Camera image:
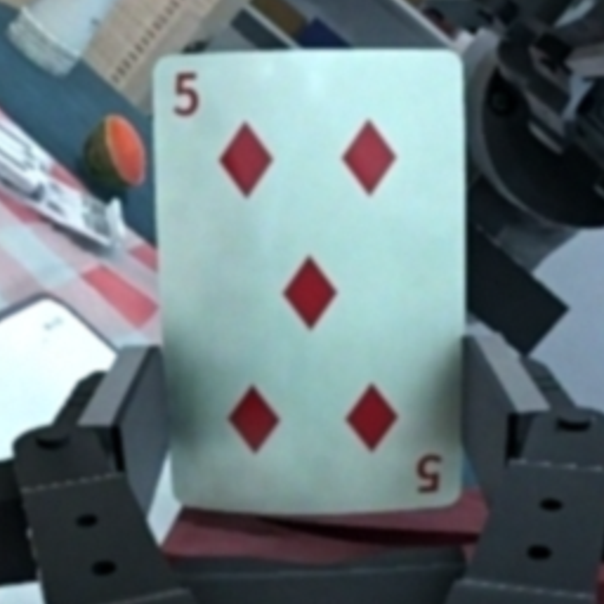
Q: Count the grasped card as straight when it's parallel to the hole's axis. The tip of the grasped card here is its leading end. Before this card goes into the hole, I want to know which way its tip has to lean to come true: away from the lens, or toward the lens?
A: Toward the lens
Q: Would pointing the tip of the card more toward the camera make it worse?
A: No
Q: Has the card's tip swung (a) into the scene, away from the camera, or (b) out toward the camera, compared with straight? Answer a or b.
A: a
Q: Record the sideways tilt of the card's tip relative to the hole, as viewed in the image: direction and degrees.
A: Right, 5°
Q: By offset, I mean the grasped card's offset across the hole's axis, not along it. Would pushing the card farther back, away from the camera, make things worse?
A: No
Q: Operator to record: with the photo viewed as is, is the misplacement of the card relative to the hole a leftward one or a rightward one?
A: Leftward
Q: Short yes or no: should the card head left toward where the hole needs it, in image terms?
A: No
